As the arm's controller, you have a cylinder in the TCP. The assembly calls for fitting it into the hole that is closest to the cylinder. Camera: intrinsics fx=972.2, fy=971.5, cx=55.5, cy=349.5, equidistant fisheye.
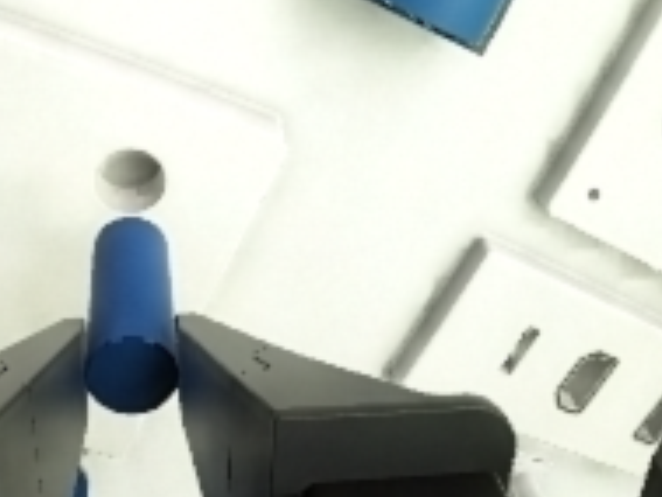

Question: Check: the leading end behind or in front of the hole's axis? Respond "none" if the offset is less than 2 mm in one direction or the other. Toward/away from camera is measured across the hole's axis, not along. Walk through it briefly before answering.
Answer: Leading end at (130, 249), hole at (129, 182)
Gap along the axis ≈ 25.4 mm
Pushed straight in, it lands at (128, 196)
Its miss has a component of 14.5 px away from the viewer
Scale that way ≈ 3.81 px/mm
Offset = 14.5 / 3.81 = 3.8 mm
Answer: behind

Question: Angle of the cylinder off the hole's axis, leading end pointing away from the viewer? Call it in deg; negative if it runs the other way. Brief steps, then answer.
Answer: Leading end at (130, 249)
30 mm back along its center line: (131, 320)
If it were straight, that would be at (133, 329)
The difference has a component of 8.5 px toward the viewer
At about 4.43 px/mm, that's 8.5 / 4.43 = 1.9 mm
Its tail end leans asin(1.9 / 30) = 4° that way, so its leading end points away from the viewer
Answer: 4

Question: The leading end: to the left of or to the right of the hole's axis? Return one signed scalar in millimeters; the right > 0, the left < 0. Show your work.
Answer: Leading end at (130, 249), hole at (129, 182)
Gap along the axis ≈ 25.4 mm
Pushed straight in, it lands at (128, 196)
Its miss has a component of 1.8 px to the left
Scale that way ≈ 4.26 px/mm
Offset = 1.8 / 4.26 = 0.4 mm
Answer: -0.4

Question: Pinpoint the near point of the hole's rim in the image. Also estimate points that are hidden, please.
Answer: (128, 149)

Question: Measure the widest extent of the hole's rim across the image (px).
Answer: 72 px

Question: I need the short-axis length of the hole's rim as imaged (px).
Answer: 64 px

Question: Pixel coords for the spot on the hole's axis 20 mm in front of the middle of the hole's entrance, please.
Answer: (131, 222)

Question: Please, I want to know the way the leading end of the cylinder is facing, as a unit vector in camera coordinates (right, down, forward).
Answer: [0.06, -0.53, 0.85]
